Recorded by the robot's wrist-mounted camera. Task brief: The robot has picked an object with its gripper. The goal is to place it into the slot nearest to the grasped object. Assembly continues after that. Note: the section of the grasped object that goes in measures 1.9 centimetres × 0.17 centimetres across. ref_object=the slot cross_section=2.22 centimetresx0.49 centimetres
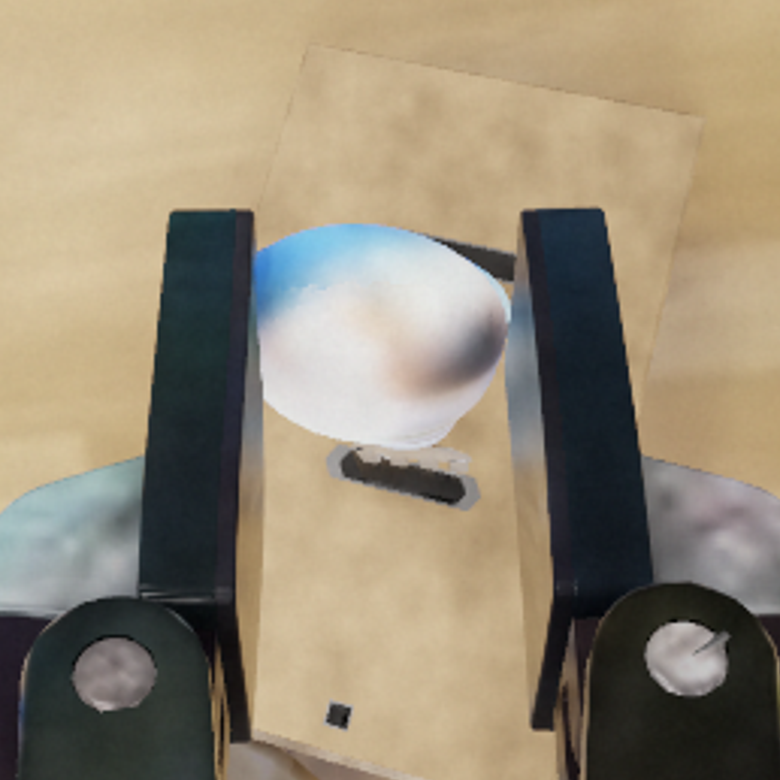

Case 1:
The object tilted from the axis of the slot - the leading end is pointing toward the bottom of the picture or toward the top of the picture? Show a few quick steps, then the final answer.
Leading end at [414, 463]
50 mm back along its center line: [404, 427]
If it were straight, that would be at [392, 374]
The difference has a component of 51.9 px toward the bottom of the picture
At about 7.11 px/mm, that's 51.9 / 7.11 = 7.3 mm
Its rear end leans asin(7.3 / 50) = 8° that way, so its leading end points toward the top of the picture
=> Up
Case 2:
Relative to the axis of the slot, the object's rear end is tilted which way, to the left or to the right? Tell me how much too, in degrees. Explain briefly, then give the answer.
Leading end at [414, 463]
50 mm back along its center line: [404, 427]
If it were straight, that would be at [392, 374]
The difference has a component of 10.3 px to the right
At about 7.41 px/mm, that's 10.3 / 7.41 = 1.4 mm
Its rear end leans asin(1.4 / 50) = 2° that way, so its leading end points to the left
=> Right, 2°
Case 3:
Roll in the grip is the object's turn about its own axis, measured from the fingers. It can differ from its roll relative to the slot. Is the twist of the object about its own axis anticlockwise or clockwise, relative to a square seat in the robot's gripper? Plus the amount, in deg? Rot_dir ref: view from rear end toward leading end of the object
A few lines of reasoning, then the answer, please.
Across its leading end, its midline runs from [362, 457] to [468, 469]
Square in the fingers, that would run from [361, 464] to [468, 462]
So it's rolled about 8° clockwise
=> Clockwise, 8°
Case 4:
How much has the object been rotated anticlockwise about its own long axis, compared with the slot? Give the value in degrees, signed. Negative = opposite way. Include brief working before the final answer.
Across its leading end, its midline runs from [362, 457] to [468, 469]
Matched to the slot, that would run from [363, 450] to [466, 476]
So it's rolled about 8° anticlockwise
=> +8
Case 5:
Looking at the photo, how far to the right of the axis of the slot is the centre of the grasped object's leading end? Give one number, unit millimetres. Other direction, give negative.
+2.7
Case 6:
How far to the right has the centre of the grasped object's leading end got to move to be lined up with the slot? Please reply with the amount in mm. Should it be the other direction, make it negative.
-2.7
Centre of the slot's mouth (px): [402, 477]
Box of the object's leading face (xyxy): [361, 452, 468, 474]
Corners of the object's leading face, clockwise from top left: [362, 452], [468, 464], [467, 474], [361, 461]
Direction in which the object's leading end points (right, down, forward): [0.12, 0.18, 0.98]
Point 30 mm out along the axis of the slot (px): [388, 431]
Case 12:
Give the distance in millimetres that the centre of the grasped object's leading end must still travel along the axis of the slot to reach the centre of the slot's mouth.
Hard to tell from nearly end-on: probably 0 to 26 mm. A look from the side would settle it.
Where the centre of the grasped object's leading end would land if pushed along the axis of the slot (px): [418, 475]
